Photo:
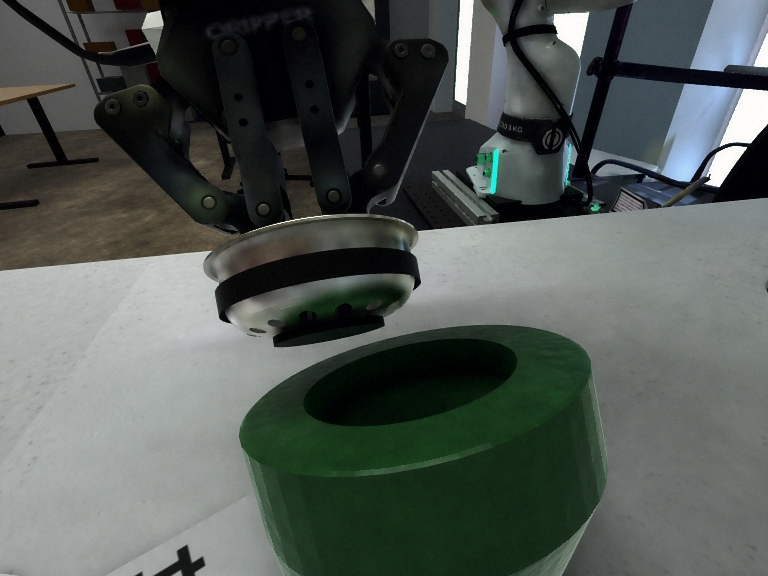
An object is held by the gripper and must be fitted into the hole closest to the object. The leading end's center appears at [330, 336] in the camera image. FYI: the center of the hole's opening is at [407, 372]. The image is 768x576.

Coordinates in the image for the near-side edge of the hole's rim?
[430, 416]

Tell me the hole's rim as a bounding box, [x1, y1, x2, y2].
[303, 338, 517, 426]

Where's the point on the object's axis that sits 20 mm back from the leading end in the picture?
[321, 285]

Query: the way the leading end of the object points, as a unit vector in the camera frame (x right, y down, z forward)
[0.20, 0.96, -0.19]

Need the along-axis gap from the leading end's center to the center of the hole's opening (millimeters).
18

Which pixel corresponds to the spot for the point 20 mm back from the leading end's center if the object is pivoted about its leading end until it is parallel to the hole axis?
[318, 284]

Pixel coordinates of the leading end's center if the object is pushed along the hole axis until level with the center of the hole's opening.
[342, 381]

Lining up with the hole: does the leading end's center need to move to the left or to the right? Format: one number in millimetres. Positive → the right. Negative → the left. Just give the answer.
25

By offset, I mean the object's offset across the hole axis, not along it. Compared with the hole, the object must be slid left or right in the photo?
Right

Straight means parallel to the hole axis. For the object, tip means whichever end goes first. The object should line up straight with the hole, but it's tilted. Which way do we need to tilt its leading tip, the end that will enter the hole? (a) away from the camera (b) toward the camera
a

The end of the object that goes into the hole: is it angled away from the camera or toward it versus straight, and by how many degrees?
Toward the camera, 17°

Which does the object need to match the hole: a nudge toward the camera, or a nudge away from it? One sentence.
It needs a nudge toward the camera.

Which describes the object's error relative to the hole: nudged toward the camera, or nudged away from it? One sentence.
It's nudged away from the camera.
